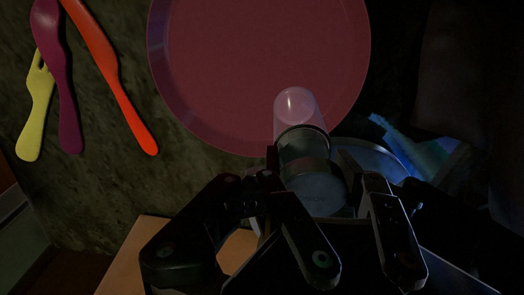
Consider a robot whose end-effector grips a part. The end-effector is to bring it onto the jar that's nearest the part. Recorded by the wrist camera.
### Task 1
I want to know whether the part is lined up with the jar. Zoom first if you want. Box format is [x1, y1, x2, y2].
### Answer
[230, 120, 350, 240]
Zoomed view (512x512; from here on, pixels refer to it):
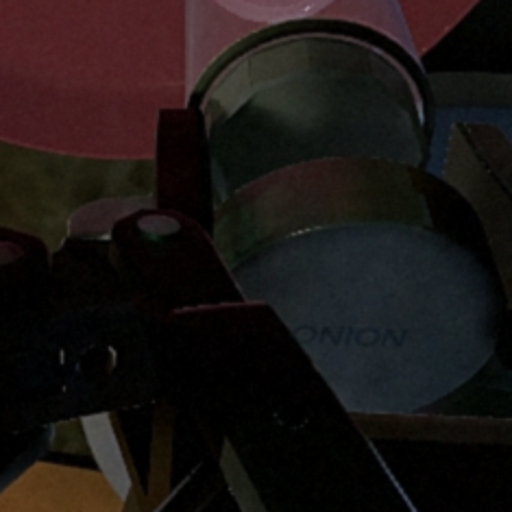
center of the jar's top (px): [314, 163]
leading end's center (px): [334, 266]
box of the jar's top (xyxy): [201, 67, 428, 250]
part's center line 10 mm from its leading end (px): [344, 319]
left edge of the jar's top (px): [202, 182]
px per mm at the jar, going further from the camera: 4.9
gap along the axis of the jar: 23.1 mm
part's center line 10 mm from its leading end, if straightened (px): [343, 314]
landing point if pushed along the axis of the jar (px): [318, 172]
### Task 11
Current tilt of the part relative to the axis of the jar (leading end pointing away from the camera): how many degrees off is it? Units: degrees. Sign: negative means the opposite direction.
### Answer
-5
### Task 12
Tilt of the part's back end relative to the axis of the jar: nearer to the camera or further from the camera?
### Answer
further
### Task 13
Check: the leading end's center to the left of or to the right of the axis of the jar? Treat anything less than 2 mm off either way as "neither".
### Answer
neither
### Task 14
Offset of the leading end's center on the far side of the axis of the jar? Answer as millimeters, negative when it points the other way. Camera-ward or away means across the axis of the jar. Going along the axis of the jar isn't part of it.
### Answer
1.8
